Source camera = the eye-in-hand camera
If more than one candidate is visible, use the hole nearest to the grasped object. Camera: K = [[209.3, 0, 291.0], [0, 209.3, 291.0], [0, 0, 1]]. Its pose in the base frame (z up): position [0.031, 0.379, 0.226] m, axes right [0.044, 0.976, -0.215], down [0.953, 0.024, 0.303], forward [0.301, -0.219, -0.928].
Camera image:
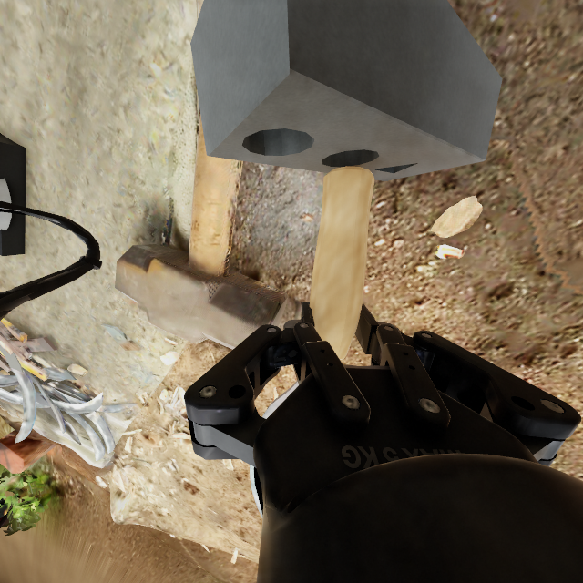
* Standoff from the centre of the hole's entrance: 7.6 mm
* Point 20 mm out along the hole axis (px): (348, 194)
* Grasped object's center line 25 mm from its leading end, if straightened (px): (347, 215)
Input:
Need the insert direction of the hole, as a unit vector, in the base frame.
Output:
[-1.00, 0.00, 0.00]
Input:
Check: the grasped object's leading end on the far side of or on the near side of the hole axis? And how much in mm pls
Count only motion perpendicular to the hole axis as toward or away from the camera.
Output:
Hard to tell from this view: somewhere between 0.0 mm and 10.0 mm to the far side. A closer look or another angle would help.
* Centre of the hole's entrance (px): (349, 159)
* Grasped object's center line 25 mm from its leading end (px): (344, 214)
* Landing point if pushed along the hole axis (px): (349, 161)
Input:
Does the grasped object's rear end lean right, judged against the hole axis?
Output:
No
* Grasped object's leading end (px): (348, 174)
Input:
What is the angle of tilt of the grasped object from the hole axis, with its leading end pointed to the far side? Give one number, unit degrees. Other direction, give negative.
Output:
8.4
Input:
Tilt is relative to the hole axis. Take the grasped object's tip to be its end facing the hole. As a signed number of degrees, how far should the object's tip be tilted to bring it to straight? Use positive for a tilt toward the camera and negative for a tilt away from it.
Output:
+8.4°
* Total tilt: 9.5°
